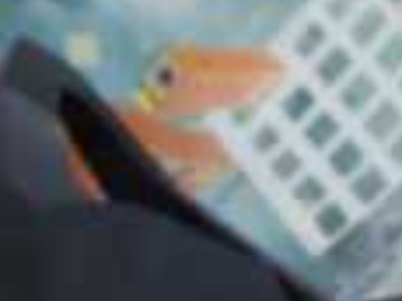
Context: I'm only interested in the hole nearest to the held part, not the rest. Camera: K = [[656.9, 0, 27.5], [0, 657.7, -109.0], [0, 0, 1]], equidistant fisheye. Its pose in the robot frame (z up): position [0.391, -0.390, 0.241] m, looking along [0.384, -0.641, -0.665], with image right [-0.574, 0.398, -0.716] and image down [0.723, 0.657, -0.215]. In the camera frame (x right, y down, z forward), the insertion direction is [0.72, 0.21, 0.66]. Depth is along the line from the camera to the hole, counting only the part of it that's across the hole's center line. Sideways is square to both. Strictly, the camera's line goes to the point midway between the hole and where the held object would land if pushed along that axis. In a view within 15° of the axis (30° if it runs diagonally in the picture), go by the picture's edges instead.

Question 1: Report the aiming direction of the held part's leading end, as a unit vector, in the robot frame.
[0.14, 0.18, -0.97]
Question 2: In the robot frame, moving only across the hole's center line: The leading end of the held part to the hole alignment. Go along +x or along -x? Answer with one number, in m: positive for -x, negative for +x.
-0.0002
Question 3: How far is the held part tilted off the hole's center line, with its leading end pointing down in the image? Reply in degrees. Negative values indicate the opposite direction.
13
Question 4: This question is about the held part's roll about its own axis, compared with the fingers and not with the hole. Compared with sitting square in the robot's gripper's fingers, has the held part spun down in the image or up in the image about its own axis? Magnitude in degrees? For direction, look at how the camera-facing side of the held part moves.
down, 1 deg
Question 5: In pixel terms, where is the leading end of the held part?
(196, 171)
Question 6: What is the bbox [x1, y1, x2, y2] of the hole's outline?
[283, 102, 341, 163]
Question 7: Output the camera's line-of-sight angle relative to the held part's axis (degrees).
31 deg
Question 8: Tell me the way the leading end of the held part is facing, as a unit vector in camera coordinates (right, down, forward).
[0.69, 0.43, 0.58]
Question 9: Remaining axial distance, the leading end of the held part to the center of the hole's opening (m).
Unclear at this size: roughly 0.0680 to 0.0930 m. A closer look would help.
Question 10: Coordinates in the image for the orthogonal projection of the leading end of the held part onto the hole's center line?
(189, 162)
